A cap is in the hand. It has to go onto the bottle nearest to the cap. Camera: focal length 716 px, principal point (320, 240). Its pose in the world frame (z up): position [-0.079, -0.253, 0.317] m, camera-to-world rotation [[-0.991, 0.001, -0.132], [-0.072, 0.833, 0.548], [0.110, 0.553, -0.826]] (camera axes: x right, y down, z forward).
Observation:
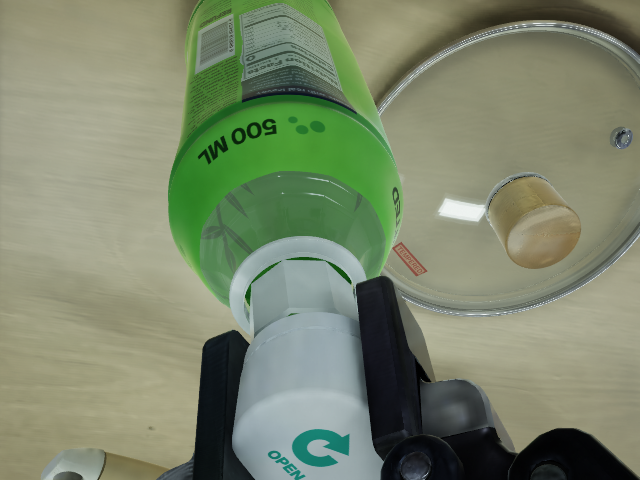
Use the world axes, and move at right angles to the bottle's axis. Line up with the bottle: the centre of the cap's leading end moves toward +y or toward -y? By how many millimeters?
+y, 3.3 mm

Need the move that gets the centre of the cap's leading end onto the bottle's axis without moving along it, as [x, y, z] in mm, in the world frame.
[1.1, 3.3, 0.0]

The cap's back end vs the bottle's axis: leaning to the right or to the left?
left

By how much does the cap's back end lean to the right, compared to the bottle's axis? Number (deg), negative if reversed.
-7.9

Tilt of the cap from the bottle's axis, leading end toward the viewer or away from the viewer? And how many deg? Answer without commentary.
away, 1.0°

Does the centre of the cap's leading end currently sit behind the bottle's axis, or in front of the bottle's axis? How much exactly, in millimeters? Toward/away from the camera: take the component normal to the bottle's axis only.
in front, 3.0 mm

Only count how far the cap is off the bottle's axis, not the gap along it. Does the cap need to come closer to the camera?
No.

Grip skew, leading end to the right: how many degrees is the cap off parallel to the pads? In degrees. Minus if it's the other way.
0.1

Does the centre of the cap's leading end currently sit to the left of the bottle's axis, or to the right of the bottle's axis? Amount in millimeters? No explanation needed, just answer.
right, 1.6 mm

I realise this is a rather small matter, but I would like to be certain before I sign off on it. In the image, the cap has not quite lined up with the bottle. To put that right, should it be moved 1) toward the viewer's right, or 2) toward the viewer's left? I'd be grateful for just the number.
2

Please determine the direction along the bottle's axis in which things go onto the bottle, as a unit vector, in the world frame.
[0.00, 0.00, -1.00]

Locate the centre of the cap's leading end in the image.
(318, 368)

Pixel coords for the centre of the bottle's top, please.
(307, 350)

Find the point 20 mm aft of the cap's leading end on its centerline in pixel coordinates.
(314, 448)

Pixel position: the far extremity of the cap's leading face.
(325, 420)

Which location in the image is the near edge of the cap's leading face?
(310, 310)

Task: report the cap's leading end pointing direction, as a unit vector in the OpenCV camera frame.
[0.03, -0.55, 0.83]

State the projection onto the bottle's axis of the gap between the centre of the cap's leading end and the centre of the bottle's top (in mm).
9.0 mm

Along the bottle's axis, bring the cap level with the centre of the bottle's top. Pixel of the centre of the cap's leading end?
(313, 338)

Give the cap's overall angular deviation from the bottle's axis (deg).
8.0°
